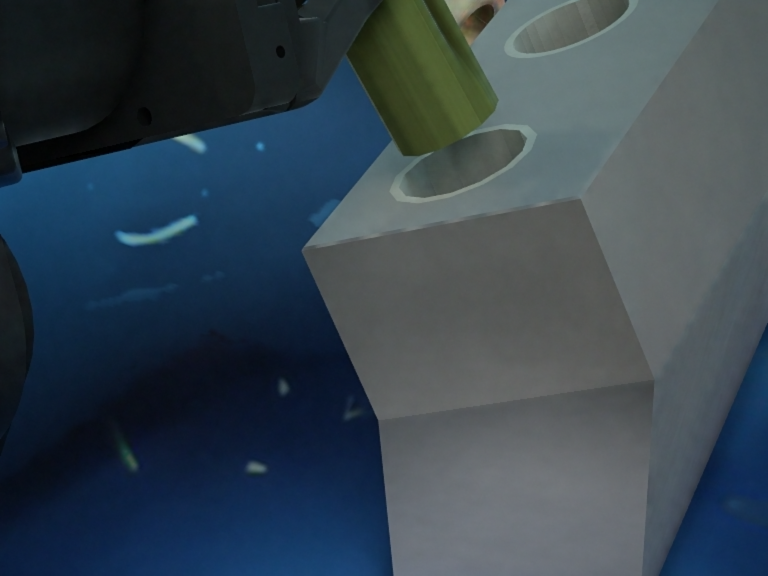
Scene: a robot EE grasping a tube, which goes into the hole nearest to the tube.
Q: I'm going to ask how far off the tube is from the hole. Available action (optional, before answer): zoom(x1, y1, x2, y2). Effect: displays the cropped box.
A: zoom(290, 0, 610, 320)
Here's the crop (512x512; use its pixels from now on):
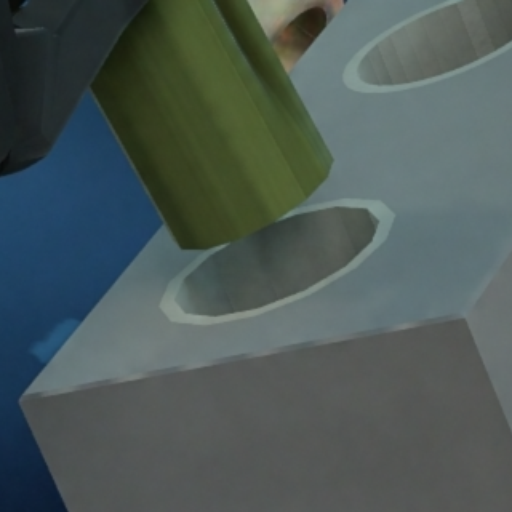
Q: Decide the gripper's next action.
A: Swing the tube's back end 6° right, pivoting on its leading end. Then slide it straight in.
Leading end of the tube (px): (253, 200)
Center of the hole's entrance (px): (276, 260)
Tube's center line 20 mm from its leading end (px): (188, 83)
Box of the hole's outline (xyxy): [176, 206, 377, 316]
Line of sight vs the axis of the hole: 70°
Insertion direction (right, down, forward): [0.38, 0.85, 0.37]
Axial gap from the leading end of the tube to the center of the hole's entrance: 9.8 mm
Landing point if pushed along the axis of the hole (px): (278, 259)
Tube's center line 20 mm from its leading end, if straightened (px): (201, 77)
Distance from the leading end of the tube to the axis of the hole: 0.4 mm
